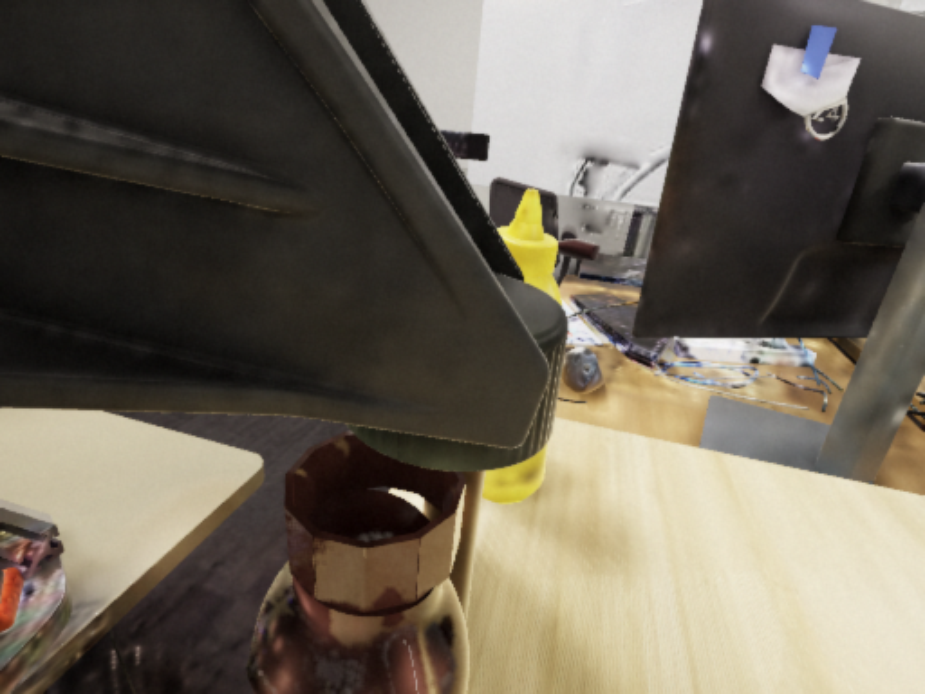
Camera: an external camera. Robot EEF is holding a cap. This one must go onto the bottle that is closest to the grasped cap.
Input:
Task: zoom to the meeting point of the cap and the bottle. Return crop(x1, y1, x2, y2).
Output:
crop(140, 134, 700, 694)
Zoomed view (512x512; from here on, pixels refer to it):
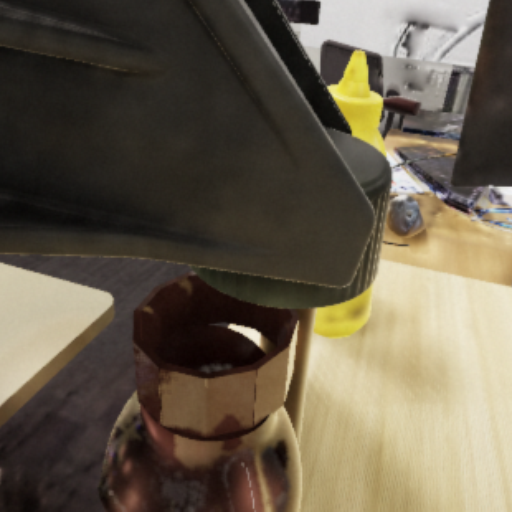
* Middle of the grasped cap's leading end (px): [285, 245]
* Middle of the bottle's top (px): [218, 313]
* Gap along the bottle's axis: 17.5 mm
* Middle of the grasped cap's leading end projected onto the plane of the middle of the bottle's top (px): [278, 317]
